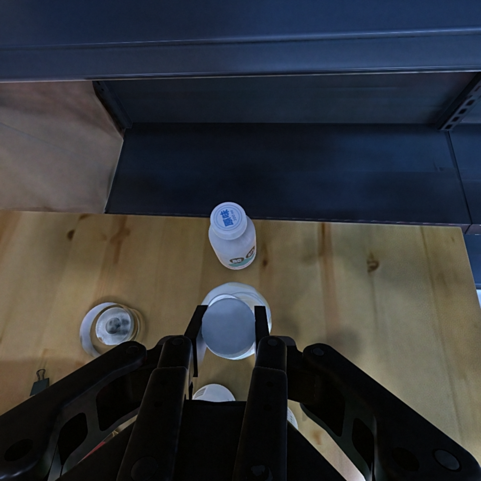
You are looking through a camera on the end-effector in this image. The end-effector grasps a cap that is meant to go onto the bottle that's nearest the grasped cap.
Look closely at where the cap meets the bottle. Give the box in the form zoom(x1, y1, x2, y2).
zoom(160, 270, 280, 390)
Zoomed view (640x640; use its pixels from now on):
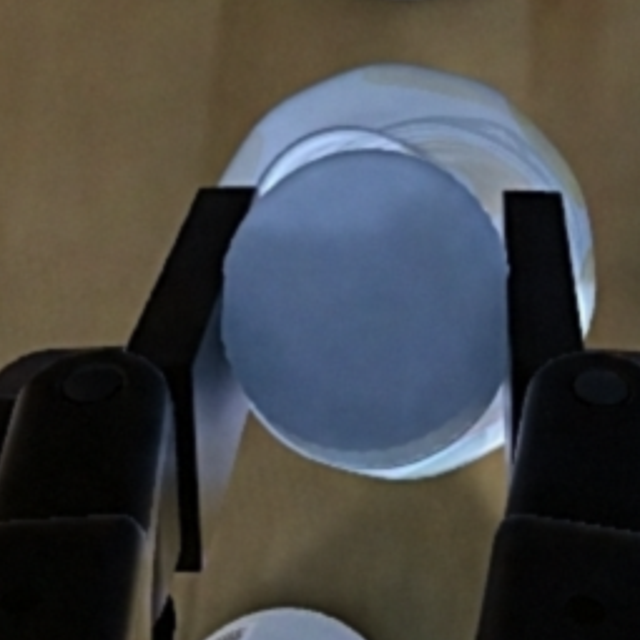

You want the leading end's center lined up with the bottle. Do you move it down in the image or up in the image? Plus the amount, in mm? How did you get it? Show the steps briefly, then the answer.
Leading end at (376, 318), bottle at (344, 225)
Gap along the axis ≈ 17.9 mm
Pushed straight on, it lands at (391, 322)
Its miss has a component of 96.6 px down in the image
Scale that way ≈ 8.61 px/mm
Offset = 96.6 / 8.61 = 11.2 mm
Answer: up, 11.2 mm

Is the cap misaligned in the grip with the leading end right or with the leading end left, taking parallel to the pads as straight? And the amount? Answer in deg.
right, 2°

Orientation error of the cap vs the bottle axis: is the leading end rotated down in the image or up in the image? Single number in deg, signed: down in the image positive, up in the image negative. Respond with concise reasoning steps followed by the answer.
Leading end at (376, 318)
10 mm back along its center line: (367, 299)
If it were straight, that would be at (366, 316)
The difference has a component of 16.9 px up in the image
At about 10.4 px/mm, that's 16.9 / 10.4 = 1.6 mm
Its rear end leans asin(1.6 / 10) = 9° that way, so its leading end points down in the image
Answer: 9

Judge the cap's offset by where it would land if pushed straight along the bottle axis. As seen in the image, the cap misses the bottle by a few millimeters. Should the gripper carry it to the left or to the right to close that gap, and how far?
To the left, 5.9 mm

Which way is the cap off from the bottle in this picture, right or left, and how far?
Right, 5.9 mm
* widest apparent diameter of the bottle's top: 209 px
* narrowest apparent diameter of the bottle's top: 196 px
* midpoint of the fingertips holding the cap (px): (382, 268)
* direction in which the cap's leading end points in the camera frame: [0.06, 0.49, 0.87]
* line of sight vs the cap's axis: 12°
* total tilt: 9°
